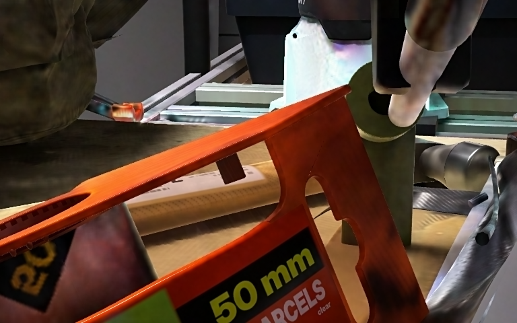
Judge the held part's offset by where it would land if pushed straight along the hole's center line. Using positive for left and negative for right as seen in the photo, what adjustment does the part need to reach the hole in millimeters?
+4.3 mm
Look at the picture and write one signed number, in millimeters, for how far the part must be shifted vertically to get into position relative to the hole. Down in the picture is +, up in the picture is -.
-4.9 mm
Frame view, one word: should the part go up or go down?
up
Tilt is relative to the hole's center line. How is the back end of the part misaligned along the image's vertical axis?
Tilted up
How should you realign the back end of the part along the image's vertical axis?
Tilt it down
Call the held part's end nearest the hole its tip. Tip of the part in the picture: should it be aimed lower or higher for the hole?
higher
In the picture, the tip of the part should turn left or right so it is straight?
left
